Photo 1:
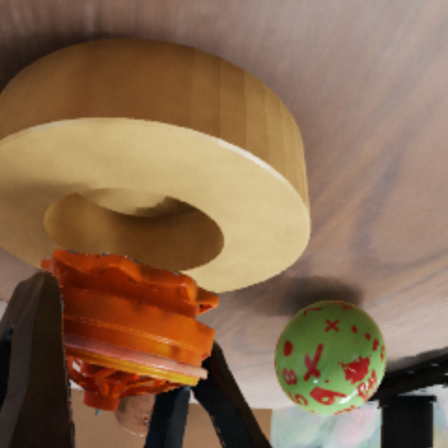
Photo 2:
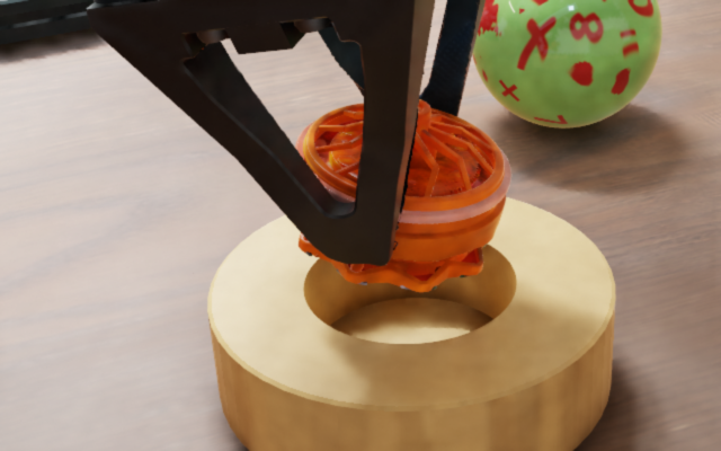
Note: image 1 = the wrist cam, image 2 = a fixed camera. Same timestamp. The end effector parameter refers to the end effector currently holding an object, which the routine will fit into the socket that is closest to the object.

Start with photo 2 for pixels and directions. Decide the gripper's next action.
Swing the object's back end 9.8° to the left and 2.7° further from the camera, pivoting on its leading end. Shift the object 0.004 m to the right. Then guide it straight in.
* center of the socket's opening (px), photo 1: (133,238)
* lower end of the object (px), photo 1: (129,280)
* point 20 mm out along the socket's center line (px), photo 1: (124,302)
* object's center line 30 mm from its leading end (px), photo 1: (103,387)
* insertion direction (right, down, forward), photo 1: [0.12, -0.92, 0.39]
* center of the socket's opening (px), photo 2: (409,281)
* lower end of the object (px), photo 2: (392,233)
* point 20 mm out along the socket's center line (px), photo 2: (406,213)
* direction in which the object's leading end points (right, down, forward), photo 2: [-0.11, 0.83, 0.54]
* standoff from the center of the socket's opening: 0.015 m
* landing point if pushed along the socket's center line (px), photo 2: (394,283)
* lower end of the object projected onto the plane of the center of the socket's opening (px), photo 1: (136,233)

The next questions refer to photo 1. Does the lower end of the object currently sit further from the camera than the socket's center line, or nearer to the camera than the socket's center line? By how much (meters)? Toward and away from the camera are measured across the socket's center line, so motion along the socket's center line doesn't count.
nearer, 0.004 m

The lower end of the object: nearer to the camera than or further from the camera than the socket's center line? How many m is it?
nearer, 0.004 m
